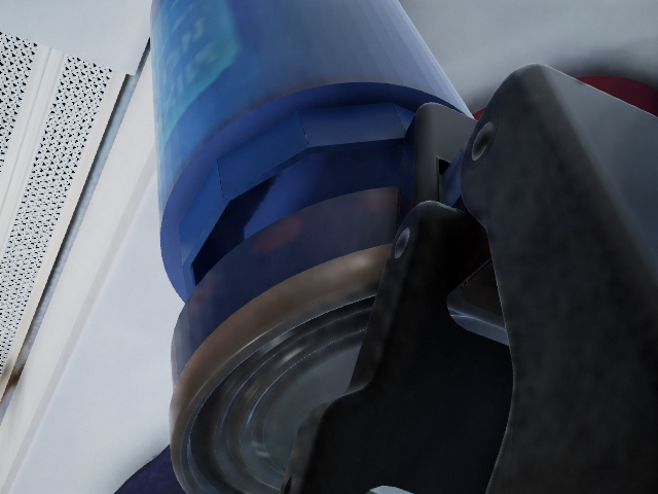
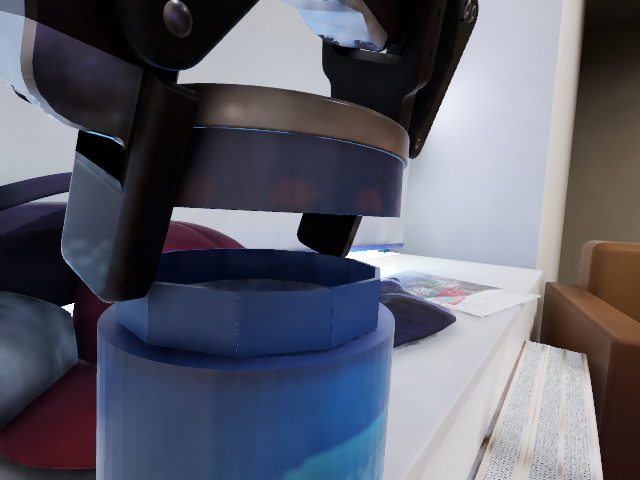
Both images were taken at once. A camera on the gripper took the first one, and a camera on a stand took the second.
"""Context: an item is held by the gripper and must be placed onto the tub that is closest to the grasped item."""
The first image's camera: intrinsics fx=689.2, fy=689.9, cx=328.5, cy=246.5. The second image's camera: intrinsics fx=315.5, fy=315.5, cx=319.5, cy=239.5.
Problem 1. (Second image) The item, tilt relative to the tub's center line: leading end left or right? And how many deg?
0 degrees

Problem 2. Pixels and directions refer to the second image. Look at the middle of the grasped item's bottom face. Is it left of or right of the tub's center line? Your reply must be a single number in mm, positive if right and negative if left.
0.5

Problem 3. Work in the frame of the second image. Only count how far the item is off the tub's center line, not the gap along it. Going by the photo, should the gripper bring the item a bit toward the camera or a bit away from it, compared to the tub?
A bit toward the camera, 3.1 mm.

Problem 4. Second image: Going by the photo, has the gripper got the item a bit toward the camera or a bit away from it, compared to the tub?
A bit away from the camera, 3.1 mm.
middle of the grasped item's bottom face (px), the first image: [368, 339]
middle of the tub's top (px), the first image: [349, 277]
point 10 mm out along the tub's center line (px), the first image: [361, 314]
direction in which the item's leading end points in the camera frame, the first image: [-0.21, -0.67, 0.71]
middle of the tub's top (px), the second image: [262, 261]
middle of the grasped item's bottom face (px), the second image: [265, 211]
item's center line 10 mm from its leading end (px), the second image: [267, 175]
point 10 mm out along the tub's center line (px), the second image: [263, 225]
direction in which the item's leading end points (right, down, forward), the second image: [-0.05, 1.00, 0.08]
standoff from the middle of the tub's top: 13.7 mm
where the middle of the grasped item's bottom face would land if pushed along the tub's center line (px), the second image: [264, 259]
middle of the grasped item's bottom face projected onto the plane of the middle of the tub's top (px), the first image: [351, 287]

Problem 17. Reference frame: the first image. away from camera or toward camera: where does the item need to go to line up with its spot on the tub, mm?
toward camera, 3.1 mm

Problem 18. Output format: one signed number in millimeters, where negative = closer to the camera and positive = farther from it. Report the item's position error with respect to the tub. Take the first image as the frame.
3.1
